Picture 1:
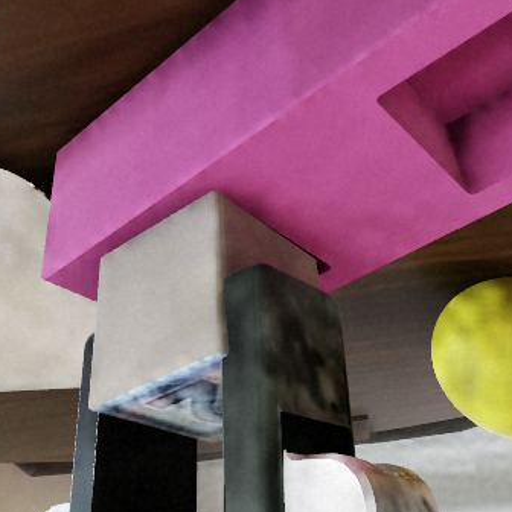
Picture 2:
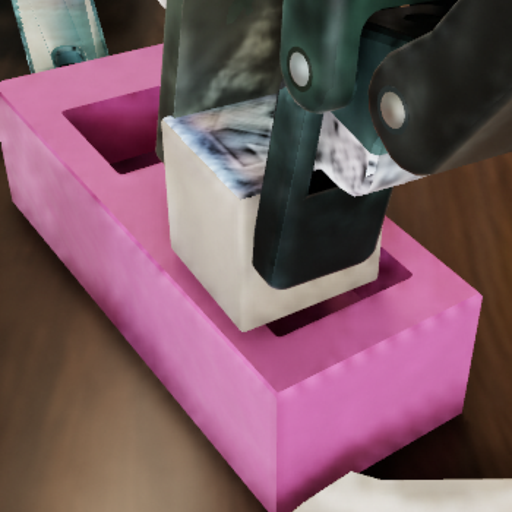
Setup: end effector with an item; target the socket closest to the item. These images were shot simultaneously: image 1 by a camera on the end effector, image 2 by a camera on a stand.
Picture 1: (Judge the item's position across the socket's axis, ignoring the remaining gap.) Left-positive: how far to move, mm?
-2 mm

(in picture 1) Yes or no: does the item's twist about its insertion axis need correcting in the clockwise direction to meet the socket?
No

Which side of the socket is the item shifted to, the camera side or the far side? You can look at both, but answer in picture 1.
The camera side, 5 mm.

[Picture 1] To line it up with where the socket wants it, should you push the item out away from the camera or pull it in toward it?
Push out
